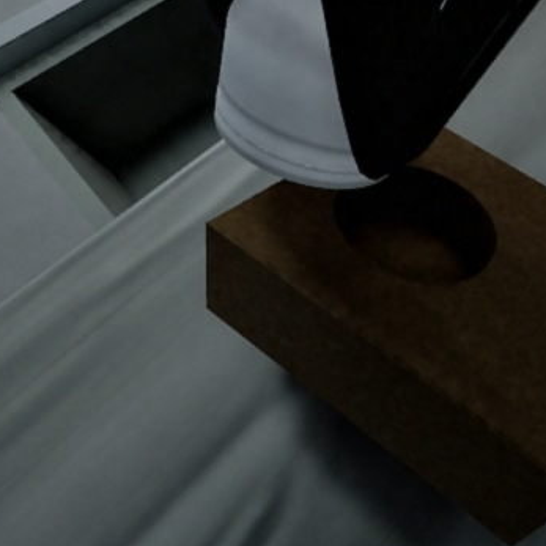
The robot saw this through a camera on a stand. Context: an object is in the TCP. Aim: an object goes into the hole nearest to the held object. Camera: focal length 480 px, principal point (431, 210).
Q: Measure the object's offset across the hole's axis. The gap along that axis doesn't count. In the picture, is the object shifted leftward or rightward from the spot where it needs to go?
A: It's shifted leftward.

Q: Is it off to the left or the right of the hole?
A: left

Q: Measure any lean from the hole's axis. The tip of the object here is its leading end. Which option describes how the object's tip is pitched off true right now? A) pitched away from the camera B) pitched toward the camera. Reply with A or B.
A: B

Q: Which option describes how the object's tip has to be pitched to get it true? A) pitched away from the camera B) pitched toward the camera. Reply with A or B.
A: A

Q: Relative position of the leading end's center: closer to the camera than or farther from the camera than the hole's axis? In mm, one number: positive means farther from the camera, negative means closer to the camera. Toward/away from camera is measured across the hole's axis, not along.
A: -3.1

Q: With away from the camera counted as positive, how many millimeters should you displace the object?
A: 3.1 mm

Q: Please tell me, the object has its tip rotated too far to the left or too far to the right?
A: Too far to the left.

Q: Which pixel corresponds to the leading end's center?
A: (310, 133)

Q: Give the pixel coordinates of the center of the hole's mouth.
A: (418, 217)

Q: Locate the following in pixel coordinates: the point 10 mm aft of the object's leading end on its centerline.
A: (324, 84)

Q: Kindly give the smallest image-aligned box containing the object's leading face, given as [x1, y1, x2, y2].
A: [214, 87, 395, 189]

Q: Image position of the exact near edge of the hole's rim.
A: (410, 280)

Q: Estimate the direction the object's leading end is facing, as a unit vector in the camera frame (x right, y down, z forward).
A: [-0.37, 0.75, 0.54]

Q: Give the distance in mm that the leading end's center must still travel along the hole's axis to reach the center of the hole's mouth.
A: 15.2 mm

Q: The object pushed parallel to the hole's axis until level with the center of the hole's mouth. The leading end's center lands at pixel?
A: (300, 195)
